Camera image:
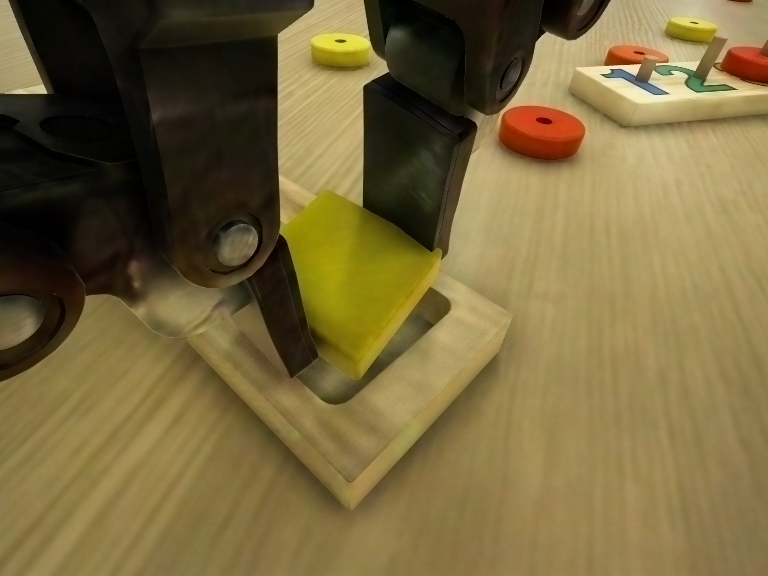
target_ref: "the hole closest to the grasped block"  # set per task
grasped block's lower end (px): (341, 290)
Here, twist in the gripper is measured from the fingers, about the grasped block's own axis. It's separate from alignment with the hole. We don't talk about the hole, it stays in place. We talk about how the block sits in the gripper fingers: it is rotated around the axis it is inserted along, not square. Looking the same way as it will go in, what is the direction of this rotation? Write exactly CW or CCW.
CCW
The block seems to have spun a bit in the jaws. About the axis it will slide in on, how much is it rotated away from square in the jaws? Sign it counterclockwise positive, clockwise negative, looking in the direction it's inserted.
12°
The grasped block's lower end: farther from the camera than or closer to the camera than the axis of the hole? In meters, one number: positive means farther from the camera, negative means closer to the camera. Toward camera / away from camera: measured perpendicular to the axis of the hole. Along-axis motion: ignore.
-0.0002
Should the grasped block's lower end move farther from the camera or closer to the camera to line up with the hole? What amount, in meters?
farther, 0.0002 m
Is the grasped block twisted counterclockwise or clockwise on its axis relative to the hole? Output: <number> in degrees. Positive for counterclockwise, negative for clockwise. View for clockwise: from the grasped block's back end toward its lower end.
+9
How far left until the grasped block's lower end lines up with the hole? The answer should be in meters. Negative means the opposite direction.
+0.0004
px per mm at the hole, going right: 4.3
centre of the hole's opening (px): (340, 304)
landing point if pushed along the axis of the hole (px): (342, 304)
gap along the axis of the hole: 0.0047 m
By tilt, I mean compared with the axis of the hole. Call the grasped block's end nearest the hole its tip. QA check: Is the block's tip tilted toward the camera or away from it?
The tip is tilted 12° away from the camera.
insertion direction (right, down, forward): [-0.05, 0.71, 0.70]
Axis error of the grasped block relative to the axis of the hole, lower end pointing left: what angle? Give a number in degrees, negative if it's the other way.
-2
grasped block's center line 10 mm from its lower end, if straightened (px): (341, 257)
